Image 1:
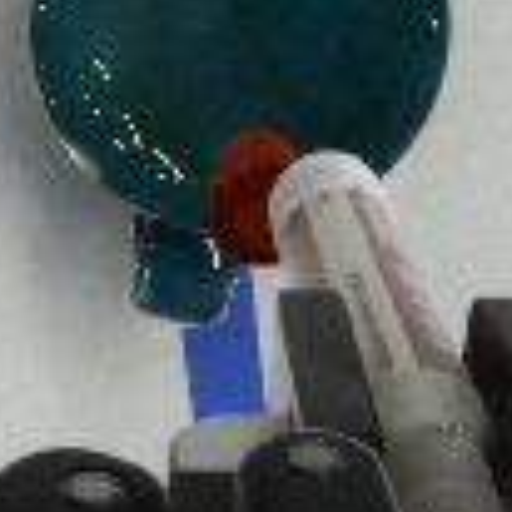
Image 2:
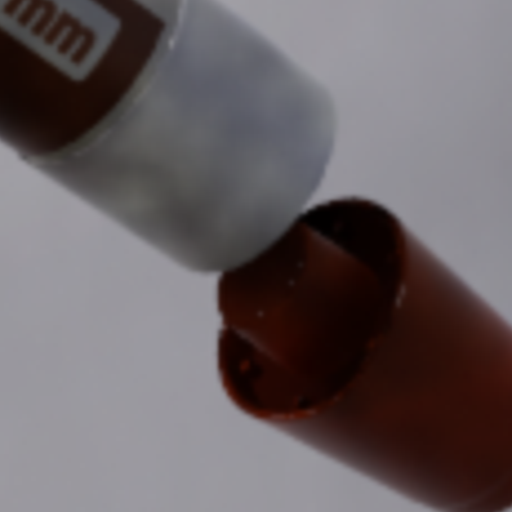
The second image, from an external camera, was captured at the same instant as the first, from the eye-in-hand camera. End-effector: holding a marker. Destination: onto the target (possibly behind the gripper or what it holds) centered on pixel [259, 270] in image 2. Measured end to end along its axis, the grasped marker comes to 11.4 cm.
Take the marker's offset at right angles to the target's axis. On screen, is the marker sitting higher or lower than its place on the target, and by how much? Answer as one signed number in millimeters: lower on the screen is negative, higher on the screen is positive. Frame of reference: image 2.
+5.5 mm
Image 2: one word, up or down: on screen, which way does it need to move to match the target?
down
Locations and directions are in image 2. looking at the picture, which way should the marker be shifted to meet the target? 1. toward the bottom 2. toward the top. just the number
1
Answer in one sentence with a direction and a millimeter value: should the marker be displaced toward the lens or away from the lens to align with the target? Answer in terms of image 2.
It should be displaced 7.8 mm toward the lens.
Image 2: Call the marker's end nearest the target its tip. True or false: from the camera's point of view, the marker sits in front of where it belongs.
False
